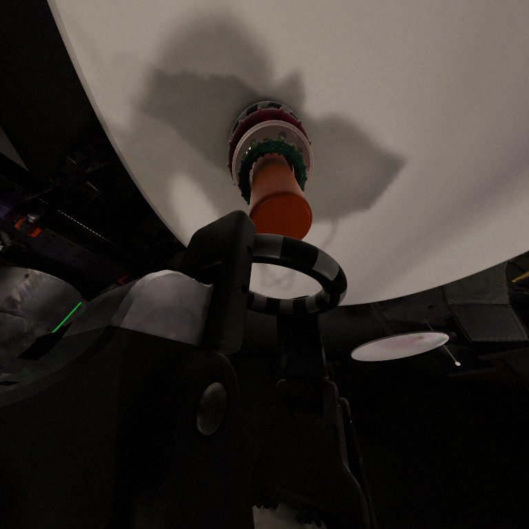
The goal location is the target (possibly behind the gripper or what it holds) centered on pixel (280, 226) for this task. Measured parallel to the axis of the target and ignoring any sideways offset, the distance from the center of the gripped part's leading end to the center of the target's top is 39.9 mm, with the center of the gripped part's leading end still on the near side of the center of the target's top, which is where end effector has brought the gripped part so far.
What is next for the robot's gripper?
Swing the gripped part's back end 14 degrees to the right and 8 degrees toward the viewer, pivoting on its leading end. Shift the gripped part 7.7 mm to the right. Then guide it straight on.
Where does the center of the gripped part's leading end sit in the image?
(272, 276)
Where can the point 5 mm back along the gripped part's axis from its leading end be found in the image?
(271, 286)
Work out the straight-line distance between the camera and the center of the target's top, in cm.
10.5 cm
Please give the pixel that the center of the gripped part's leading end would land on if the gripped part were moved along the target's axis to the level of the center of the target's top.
(268, 227)
